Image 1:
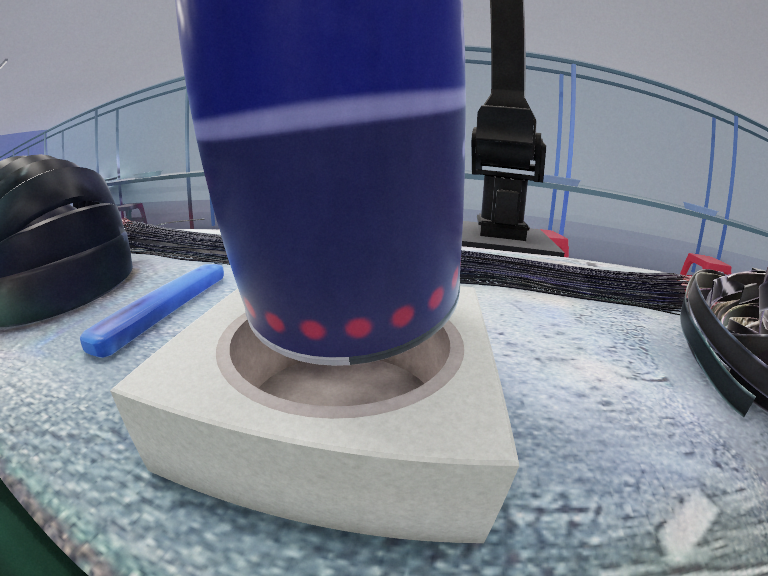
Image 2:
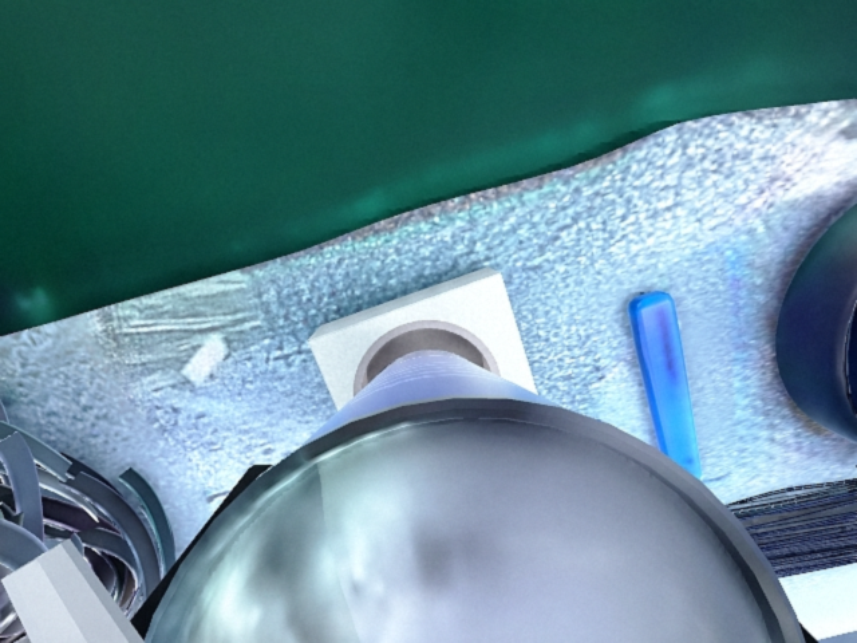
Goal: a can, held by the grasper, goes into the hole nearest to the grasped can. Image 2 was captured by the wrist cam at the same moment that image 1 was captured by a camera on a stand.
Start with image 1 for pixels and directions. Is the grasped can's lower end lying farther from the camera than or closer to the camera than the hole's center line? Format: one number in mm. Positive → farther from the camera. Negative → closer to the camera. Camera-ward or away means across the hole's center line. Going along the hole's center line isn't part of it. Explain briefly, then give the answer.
Image 1: leading end at (351, 287), hole at (339, 334)
Image 2: leading end at (431, 418), hole at (428, 392)
Let g be the gap along the axis, d the offset away from image 1's camera, and s the offset to the right in image 1
s ≈ 3.9 mm
In image 1 it looks 14.7 mm out along the axis: 0.88 g + 0.48 d - 0.01 s = 14.7
In image 2 it looks 12.6 mm out along the axis: 0.38 g + 0.83 d + 0.4 s = 12.6
Solving: g = 12.7 mm, d = 7.5 mm
So: 7.5
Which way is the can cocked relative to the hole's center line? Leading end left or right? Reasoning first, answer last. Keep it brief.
Leading end at (351, 287)
50 mm back along its center line: (331, 124)
If it were straight, that would be at (353, 122)
The difference has a component of 21.7 px left
At about 3.74 px/mm, that's 21.7 / 3.74 = 5.8 mm
Its rear end leans asin(5.8 / 50) = 7° that way, so its leading end points right
So: Right
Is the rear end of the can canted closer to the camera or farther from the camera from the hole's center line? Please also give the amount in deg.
Closer, 13°
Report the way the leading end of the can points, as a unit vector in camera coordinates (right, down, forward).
[0.06, 0.82, 0.57]
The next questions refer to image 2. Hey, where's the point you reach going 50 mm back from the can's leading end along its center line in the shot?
(434, 445)
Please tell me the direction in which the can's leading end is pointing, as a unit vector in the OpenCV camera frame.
[-0.02, 0.04, 1.00]
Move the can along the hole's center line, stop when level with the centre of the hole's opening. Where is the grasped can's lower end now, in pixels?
(429, 407)
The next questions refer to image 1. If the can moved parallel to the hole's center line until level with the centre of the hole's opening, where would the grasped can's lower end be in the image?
(351, 323)
